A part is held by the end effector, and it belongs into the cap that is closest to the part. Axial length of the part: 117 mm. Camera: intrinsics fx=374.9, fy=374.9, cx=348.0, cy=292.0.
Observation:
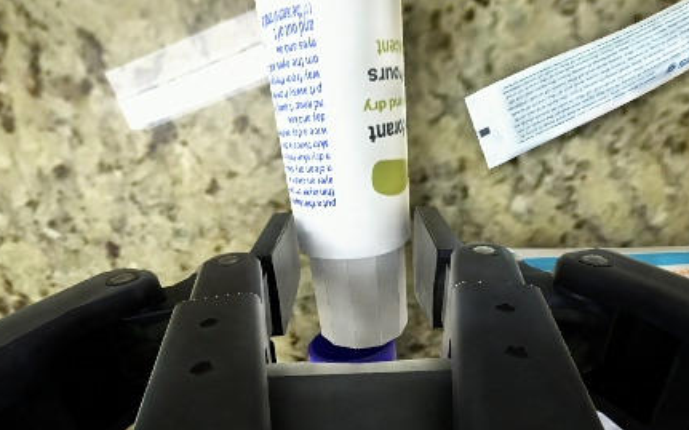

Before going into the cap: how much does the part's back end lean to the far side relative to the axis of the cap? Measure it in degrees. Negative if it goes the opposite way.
-9

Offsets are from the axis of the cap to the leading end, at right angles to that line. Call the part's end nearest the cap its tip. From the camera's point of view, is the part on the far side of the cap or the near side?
The near side

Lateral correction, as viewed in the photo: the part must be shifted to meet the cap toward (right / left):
Left

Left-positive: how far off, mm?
-5.7 mm
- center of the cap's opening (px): (351, 340)
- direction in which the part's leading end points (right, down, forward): [0.11, 0.88, 0.47]
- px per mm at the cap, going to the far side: 1.1
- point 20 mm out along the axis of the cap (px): (345, 296)
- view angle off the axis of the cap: 64°
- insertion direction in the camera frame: [0.12, 0.94, 0.33]
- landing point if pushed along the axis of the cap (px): (367, 355)
